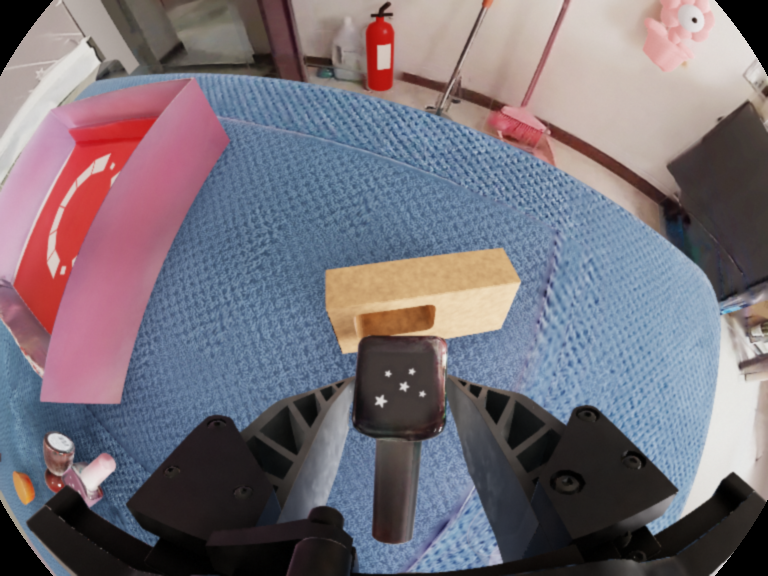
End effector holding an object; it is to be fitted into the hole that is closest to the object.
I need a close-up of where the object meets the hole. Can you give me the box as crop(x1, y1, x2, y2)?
crop(240, 196, 620, 576)
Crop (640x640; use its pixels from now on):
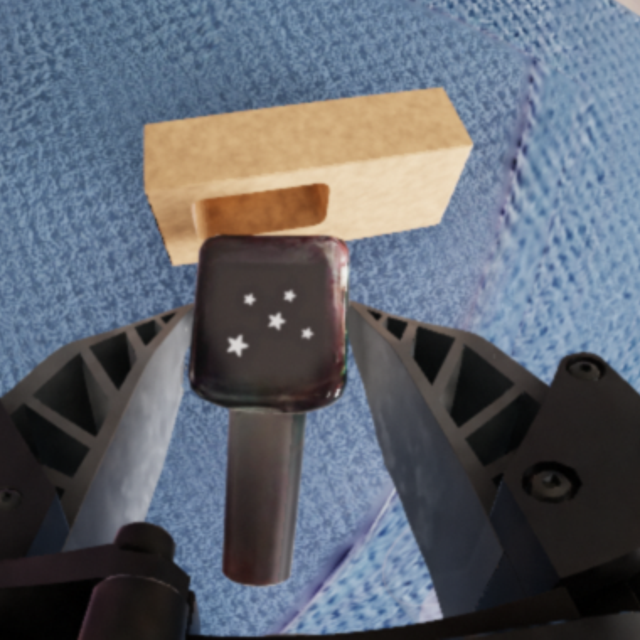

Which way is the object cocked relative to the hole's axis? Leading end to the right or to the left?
Right

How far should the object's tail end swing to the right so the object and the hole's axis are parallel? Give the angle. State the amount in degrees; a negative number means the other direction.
12.7

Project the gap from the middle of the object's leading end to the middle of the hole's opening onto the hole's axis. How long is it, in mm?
12 mm

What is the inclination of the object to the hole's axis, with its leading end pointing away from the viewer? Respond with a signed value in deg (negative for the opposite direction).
-13.5

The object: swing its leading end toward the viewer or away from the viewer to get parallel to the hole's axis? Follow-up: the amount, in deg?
13.5° away

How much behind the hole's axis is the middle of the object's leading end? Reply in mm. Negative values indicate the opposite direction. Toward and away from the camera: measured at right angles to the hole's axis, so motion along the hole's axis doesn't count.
-4

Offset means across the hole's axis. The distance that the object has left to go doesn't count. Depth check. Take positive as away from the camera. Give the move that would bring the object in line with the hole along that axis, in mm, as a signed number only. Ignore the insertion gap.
+4

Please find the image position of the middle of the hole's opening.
(261, 213)

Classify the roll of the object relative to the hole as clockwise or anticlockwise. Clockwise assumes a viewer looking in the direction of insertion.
Anticlockwise

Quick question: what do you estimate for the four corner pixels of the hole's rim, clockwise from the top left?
(188, 201), (331, 181), (325, 224), (199, 242)

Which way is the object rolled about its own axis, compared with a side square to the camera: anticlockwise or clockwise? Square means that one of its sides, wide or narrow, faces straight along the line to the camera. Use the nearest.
Anticlockwise

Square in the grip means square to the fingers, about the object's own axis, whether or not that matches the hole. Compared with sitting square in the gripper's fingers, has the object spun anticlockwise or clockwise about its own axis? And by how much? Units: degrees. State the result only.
8.1° anticlockwise

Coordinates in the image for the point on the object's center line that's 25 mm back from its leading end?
(271, 351)

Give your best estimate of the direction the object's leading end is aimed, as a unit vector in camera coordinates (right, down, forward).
[0.06, -0.90, 0.43]

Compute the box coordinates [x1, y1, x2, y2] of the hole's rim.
[188, 181, 331, 242]

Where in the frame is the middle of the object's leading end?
(276, 245)
